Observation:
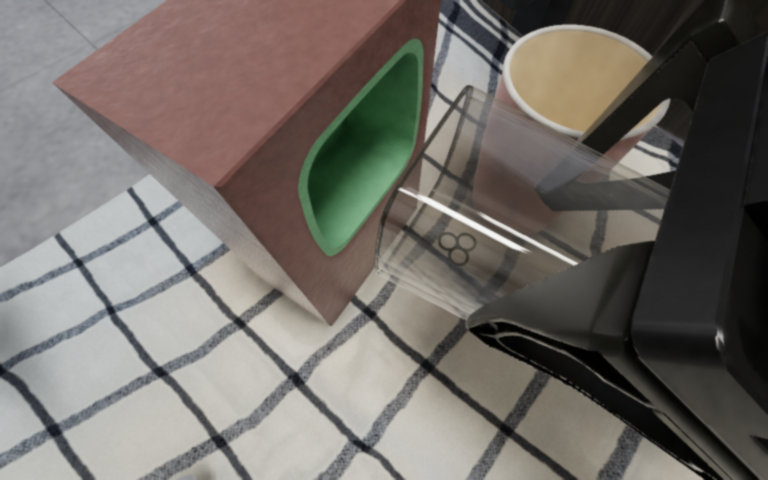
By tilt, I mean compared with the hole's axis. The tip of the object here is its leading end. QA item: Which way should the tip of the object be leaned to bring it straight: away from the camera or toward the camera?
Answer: The tip should be leaned 4° away from the camera.
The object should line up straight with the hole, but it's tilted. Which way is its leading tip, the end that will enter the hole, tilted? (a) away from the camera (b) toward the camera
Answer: b
